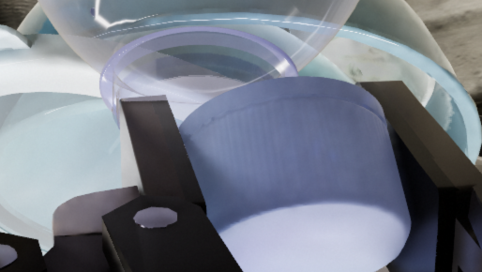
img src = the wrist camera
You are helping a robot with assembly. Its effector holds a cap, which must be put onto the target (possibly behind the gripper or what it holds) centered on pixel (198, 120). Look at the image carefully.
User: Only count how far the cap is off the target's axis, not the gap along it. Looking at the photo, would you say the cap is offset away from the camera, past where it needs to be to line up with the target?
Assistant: No

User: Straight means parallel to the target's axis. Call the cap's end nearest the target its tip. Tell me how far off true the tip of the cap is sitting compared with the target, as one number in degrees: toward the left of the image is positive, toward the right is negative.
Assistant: 7°

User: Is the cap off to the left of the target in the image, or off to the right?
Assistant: It's off to the right.

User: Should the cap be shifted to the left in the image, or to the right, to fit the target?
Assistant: It should be shifted to the left.
